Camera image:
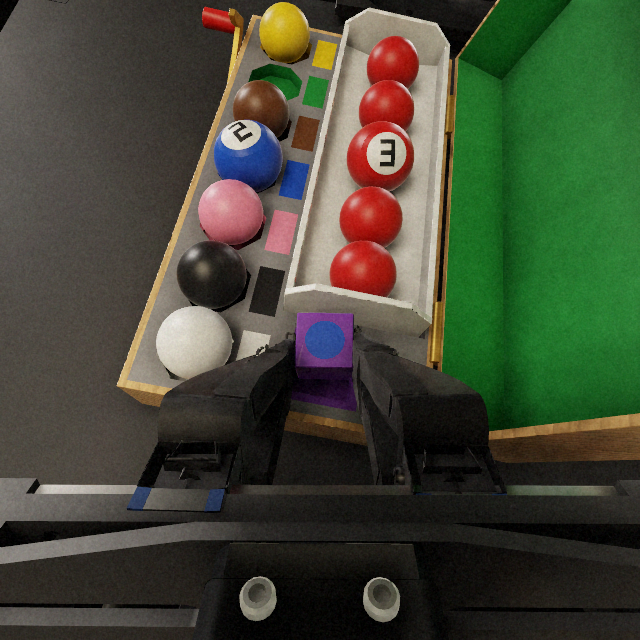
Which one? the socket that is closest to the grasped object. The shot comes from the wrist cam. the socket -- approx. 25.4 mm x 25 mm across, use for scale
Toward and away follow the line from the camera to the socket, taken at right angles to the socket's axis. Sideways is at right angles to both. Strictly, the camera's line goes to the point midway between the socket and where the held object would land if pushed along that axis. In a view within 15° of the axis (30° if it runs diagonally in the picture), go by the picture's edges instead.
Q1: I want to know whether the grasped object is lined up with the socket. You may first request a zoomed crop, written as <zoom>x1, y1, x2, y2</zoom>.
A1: <zoom>240, 300, 390, 450</zoom>
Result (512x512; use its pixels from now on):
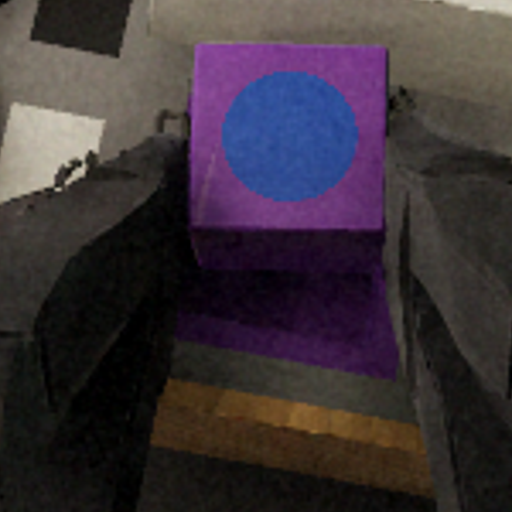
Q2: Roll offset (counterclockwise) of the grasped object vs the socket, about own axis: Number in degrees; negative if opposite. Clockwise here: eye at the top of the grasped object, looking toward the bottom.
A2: 9
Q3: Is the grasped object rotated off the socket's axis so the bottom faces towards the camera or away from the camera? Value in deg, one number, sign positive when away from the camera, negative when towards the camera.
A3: 6
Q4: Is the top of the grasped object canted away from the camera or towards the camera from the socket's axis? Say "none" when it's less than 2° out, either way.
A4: Towards
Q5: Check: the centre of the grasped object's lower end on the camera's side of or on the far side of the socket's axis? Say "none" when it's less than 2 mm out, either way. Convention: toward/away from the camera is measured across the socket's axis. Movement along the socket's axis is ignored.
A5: Far side
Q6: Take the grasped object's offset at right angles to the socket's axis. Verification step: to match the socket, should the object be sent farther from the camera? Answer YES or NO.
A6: NO
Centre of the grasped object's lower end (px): [291, 184]
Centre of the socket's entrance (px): [288, 233]
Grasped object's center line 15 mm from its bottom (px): [290, 152]
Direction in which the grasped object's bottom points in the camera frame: [0.02, 0.33, 0.94]
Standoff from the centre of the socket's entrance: 0.48 cm
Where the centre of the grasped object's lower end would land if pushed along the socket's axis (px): [286, 196]
